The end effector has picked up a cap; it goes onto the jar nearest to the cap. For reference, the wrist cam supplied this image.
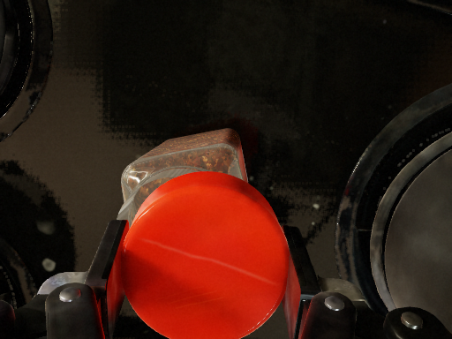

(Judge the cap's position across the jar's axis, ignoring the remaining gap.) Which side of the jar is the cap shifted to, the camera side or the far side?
The camera side, 7.4 mm.

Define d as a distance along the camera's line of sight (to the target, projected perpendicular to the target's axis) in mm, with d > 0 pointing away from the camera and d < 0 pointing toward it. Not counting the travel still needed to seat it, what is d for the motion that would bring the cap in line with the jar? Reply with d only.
7.4

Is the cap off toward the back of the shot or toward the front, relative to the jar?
Toward the front

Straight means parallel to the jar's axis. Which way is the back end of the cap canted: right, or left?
It's canted right.

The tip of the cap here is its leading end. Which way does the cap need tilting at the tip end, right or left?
Right

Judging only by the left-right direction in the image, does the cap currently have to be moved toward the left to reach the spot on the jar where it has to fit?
Yes
